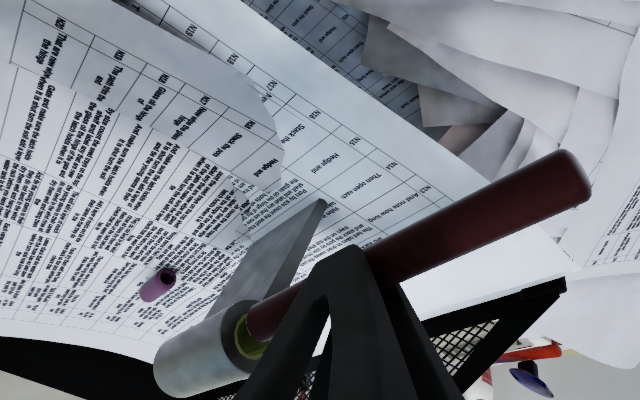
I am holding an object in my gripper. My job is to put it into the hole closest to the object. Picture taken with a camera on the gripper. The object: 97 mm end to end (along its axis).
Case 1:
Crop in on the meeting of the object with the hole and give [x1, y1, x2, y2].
[200, 270, 310, 380]
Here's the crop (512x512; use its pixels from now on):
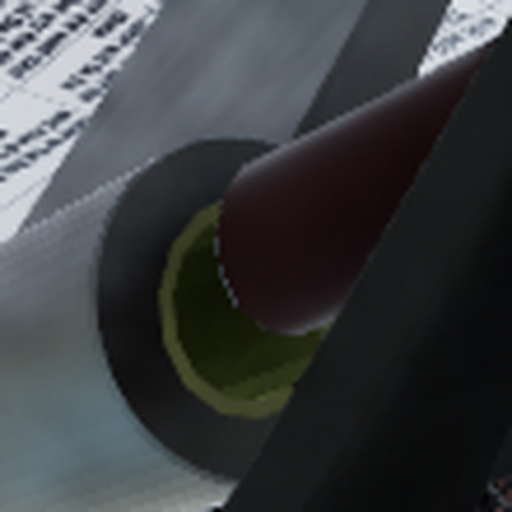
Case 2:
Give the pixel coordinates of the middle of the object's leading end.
(268, 251)
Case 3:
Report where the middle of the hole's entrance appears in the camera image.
(249, 304)
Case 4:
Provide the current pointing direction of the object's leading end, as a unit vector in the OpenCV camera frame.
[-0.70, 0.44, 0.56]
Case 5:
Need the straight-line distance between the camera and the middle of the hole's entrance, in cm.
15.6 cm
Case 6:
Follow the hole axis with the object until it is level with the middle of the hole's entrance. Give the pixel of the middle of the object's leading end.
(237, 265)
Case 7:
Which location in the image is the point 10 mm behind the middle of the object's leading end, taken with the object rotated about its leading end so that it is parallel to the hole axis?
(351, 213)
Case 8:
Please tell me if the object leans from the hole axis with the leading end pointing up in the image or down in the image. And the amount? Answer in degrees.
0.7 deg down
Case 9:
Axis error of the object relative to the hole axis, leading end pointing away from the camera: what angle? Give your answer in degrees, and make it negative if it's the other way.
-9.2
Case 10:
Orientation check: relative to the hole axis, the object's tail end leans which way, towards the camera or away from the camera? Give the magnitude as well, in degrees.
9.2 deg away
